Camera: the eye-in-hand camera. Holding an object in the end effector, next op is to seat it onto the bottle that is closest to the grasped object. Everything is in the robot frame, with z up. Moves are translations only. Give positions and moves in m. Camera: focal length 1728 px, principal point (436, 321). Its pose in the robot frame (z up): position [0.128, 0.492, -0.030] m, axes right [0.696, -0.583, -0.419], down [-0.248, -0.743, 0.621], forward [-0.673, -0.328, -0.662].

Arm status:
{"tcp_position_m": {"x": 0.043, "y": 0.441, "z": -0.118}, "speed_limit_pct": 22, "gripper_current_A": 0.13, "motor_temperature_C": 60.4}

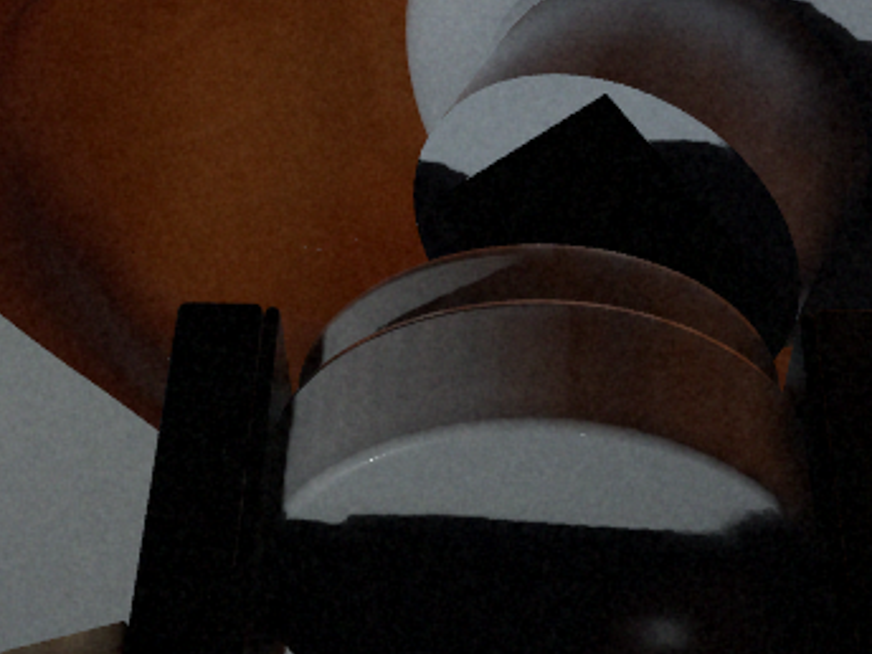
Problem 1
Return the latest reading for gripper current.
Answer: 0.13 A
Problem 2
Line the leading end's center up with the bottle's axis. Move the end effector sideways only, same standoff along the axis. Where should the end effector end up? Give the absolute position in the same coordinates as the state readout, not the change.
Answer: {"x": 0.047, "y": 0.446, "z": -0.118}
